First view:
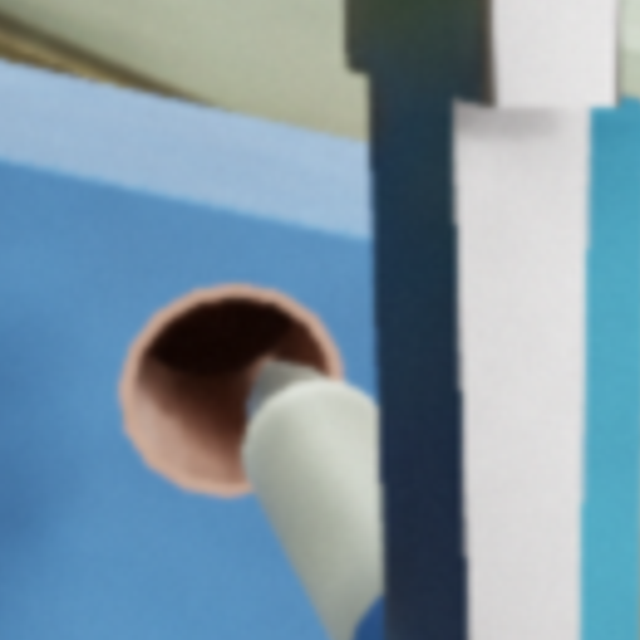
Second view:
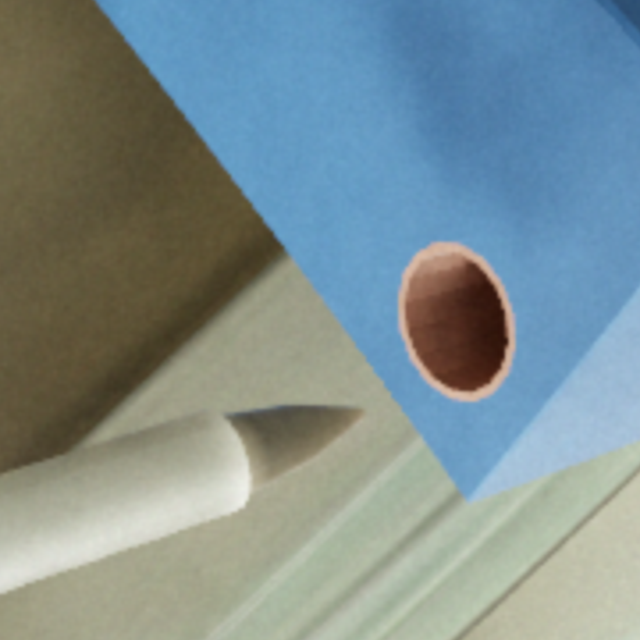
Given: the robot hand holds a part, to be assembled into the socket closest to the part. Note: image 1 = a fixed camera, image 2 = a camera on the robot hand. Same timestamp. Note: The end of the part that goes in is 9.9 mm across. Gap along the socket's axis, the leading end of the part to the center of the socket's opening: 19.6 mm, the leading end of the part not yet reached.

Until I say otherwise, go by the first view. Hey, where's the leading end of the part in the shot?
[269, 368]

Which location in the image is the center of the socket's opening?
[233, 390]

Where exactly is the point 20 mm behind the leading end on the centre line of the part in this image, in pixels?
[325, 463]

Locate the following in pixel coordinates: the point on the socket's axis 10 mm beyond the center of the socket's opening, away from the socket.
[241, 426]

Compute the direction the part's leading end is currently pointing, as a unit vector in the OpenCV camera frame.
[-0.34, -0.26, 0.90]

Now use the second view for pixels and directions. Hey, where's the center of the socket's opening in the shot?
[455, 322]

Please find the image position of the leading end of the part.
[362, 412]

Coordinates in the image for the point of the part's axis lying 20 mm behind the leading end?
[193, 469]

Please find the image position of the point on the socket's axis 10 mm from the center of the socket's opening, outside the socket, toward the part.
[389, 340]

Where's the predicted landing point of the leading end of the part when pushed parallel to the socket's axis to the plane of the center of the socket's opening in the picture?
[494, 371]

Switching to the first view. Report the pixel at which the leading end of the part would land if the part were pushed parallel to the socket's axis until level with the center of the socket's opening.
[251, 303]

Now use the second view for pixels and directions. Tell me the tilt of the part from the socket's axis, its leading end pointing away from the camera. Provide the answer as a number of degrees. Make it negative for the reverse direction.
-8

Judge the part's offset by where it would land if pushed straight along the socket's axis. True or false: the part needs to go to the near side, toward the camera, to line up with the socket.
False

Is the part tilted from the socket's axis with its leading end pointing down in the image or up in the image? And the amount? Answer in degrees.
1° up
